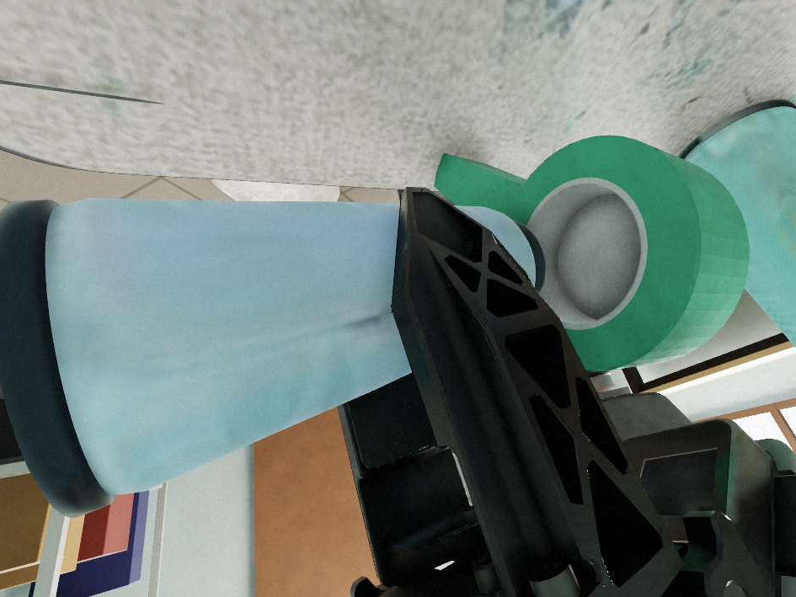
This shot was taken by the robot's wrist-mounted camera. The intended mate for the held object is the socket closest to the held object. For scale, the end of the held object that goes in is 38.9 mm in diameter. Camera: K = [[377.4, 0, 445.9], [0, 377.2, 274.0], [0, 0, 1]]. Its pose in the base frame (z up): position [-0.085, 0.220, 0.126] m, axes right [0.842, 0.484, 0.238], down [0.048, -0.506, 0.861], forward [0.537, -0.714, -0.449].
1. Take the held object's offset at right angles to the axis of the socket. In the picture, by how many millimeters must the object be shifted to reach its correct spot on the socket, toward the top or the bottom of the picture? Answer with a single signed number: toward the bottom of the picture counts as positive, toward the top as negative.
-4.7 mm

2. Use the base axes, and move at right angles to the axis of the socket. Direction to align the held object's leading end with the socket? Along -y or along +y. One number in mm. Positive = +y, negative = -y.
+19.7

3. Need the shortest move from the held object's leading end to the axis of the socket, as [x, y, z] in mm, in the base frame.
[0.0, 19.7, 8.8]

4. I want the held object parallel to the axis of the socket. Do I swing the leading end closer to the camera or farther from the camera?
Closer

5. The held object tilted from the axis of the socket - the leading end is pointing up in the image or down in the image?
Up

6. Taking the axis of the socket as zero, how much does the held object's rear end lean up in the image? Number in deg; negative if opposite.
-12

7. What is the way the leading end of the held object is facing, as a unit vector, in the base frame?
[0.98, 0.06, -0.20]

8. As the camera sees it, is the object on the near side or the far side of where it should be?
the far side

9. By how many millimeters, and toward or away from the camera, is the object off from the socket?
21.0 mm away from the camera.

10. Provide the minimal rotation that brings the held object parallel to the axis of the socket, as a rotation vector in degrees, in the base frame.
[0, -12, -3]

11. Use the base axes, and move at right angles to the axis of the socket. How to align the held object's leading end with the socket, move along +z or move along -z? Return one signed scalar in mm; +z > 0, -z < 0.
+8.8
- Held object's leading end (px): (513, 263)
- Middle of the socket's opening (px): (573, 253)
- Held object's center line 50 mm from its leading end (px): (375, 291)
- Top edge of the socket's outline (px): (581, 183)
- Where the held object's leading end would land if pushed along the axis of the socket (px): (520, 264)
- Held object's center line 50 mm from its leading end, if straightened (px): (369, 251)
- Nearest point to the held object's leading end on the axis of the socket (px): (566, 253)
